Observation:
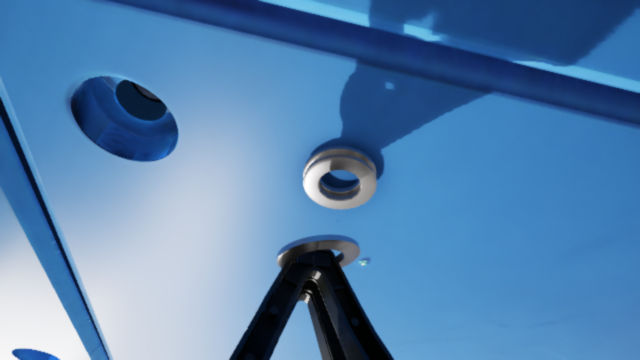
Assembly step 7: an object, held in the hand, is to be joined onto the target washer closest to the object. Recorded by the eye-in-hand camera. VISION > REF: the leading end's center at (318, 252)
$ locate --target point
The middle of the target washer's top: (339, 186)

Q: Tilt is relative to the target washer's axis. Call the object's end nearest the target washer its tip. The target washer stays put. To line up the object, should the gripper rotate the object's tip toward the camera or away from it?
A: Rotate the tip 13° away from the camera.
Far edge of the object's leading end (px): (316, 267)
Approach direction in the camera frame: [0.06, -0.70, 0.71]
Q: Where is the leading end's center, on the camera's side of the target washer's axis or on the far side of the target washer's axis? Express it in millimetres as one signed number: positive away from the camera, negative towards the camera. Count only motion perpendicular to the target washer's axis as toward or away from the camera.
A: 3.5
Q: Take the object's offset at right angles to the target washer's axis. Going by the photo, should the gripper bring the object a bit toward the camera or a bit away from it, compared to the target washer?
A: A bit toward the camera, 3.5 mm.
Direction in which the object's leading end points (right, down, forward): [-0.13, -0.84, 0.53]
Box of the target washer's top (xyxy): [303, 158, 376, 210]
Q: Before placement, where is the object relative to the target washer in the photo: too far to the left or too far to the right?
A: It's too far to the left.
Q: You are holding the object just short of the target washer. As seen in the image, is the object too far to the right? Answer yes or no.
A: No
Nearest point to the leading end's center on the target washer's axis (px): (337, 247)
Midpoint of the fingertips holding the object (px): (312, 263)
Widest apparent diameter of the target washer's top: 73 px
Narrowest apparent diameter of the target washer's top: 52 px
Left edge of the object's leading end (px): (276, 257)
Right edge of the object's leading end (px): (359, 247)
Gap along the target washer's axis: 30.7 mm
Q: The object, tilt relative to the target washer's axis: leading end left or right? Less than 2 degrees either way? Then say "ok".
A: Left
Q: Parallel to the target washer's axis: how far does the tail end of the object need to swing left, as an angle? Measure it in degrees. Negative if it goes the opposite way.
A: 11
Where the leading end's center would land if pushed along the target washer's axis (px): (323, 191)
